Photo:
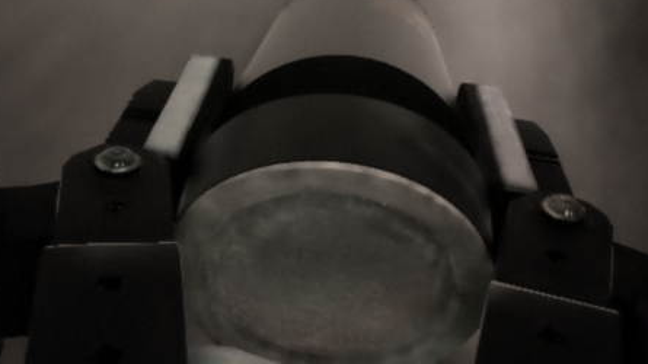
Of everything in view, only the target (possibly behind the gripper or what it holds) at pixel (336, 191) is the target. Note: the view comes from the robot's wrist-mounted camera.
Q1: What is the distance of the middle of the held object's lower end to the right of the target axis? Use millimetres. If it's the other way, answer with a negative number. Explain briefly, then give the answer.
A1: Leading end at (336, 211), target at (336, 191)
Gap along the axis ≈ 8.8 mm
Pushed straight on, it lands at (339, 188)
Its miss has a component of 2.3 px to the right
Scale that way ≈ 6.92 px/mm
Offset = 2.3 / 6.92 = 0.3 mm
=> +0.3
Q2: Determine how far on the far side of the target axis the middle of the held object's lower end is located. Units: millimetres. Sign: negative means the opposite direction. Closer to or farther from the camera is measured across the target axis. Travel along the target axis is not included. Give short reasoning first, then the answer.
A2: Leading end at (336, 211), target at (336, 191)
Gap along the axis ≈ 8.8 mm
Pushed straight on, it lands at (339, 188)
Its miss has a component of 3.3 px nearer to the camera
Scale that way ≈ 6.47 px/mm
Offset = 3.3 / 6.47 = 0.5 mm
=> -0.5
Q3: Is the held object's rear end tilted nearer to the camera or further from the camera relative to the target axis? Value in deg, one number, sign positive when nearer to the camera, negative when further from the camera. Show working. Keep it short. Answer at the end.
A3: Leading end at (336, 211)
10 mm back along its center line: (329, 268)
If it were straight, that would be at (332, 242)
The difference has a component of 28.9 px further from the camera
At about 7.3 px/mm, that's 28.9 / 7.3 = 4.0 mm
Its rear end leans asin(4.0 / 10) = 24° that way, so its leading end points nearer to the camera
=> -24
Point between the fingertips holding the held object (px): (343, 118)
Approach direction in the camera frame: [0.05, -0.27, 0.96]
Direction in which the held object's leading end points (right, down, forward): [0.08, -0.63, 0.78]
